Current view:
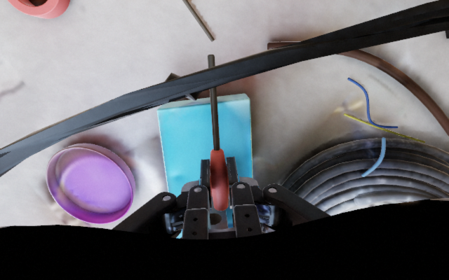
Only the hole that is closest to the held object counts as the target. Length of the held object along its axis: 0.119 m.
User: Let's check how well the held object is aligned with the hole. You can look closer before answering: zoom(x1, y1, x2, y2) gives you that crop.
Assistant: zoom(170, 130, 270, 230)
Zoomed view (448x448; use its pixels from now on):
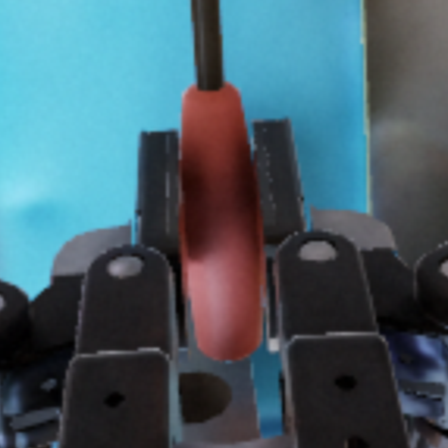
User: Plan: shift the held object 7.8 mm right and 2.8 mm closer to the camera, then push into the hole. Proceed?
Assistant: No. That move goes the wrong way. Shift the held object 7.8 mm left and 2.8 mm closer to the camera. Then slide it straight in.
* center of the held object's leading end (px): (229, 349)
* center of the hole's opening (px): (190, 397)
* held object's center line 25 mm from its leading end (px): (221, 226)
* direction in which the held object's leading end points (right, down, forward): [0.06, 0.95, 0.31]
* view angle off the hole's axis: 54°
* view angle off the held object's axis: 56°
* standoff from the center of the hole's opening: 7.5 mm
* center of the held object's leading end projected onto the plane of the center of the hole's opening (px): (232, 383)
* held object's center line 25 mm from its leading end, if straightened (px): (220, 227)
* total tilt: 1°
